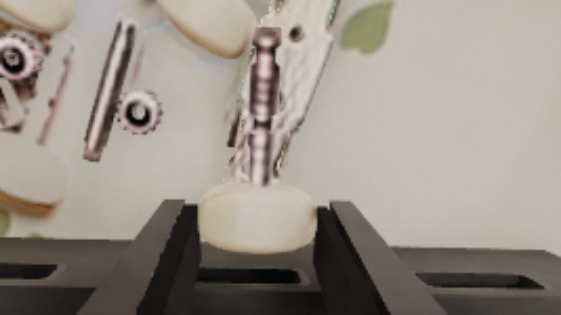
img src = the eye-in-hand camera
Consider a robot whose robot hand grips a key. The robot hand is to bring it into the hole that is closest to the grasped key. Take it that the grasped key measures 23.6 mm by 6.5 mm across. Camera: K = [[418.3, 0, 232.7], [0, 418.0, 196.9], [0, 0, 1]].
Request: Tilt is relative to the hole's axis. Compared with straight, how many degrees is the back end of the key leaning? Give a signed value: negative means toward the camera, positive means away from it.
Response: -7°
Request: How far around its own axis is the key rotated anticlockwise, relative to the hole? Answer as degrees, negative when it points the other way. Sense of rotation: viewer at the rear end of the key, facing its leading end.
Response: -3
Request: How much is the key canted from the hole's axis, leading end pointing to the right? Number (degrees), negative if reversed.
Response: 0
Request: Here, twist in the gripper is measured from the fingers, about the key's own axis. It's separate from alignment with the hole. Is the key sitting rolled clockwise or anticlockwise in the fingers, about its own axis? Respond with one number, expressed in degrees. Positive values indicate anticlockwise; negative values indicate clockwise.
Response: 1
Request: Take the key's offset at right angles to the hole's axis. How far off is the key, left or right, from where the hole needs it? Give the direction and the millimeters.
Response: 3.0 mm right
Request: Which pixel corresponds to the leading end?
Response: (255, 248)
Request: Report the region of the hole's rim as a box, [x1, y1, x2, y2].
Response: [177, 266, 303, 284]
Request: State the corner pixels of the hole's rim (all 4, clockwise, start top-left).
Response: (180, 266), (296, 269), (303, 284), (177, 282)
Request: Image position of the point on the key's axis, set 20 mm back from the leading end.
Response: (259, 152)
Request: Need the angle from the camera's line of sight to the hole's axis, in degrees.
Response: 67°
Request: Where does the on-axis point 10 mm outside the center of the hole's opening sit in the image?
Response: (241, 229)
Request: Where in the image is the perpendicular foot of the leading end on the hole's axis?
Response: (240, 247)
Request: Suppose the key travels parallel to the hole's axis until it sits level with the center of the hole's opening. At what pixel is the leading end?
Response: (254, 277)
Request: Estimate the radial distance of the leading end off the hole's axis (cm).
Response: 0.30 cm
